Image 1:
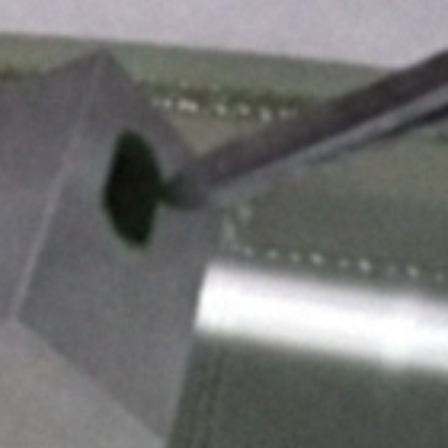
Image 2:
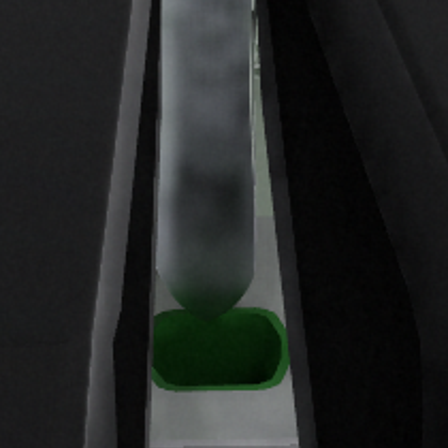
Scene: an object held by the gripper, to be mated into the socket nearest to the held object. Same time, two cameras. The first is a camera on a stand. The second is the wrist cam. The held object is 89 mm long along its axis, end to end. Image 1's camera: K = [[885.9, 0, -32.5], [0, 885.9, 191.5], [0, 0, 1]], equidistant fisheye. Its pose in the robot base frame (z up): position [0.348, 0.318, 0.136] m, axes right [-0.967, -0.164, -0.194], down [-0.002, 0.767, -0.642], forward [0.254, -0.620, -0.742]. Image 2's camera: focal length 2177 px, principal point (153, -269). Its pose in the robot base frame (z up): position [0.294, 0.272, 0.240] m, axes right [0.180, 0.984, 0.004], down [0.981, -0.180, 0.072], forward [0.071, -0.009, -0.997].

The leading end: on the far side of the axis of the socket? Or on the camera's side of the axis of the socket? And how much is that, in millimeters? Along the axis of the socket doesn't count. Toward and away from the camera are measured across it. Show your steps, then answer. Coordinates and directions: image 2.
Image 2: leading end at (205, 311), socket at (214, 348)
Image 1: leading end at (161, 196), socket at (133, 188)
Let g be the gap along the axis, d the offset away from image 2's camera, and s the offset to the right in image 2
s ≈ -0.8 mm
In image 2 it looks 2.8 mm out along the axis: 0.61 g + 0.79 d = 2.8
In image 1 it looks 1.5 mm across the axis (down is positive): 0.77 d + 0.63 s = 1.5
Solving: g = 1.2 mm, d = 2.6 mm
Final answer: 2.6 mm to the far side
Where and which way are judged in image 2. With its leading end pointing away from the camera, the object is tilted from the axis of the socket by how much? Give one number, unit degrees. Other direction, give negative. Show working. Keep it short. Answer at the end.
Leading end at (205, 311)
30 mm back along its center line: (206, 60)
If it were straight, that would be at (207, 35)
The difference has a component of 24.6 px towards the camera
At about 10.16 px/mm, that's 24.6 / 10.16 = 2.4 mm
Its back end leans asin(2.4 / 30) = 5° that way, so its leading end points away from the camera
Final answer: 5
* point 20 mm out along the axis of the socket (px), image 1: (331, 128)
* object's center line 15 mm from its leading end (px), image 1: (298, 145)
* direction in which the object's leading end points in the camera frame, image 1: [-0.63, 0.28, 0.73]
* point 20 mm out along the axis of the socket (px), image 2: (216, 172)
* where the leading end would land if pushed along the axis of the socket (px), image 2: (205, 322)
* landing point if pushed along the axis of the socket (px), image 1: (150, 199)
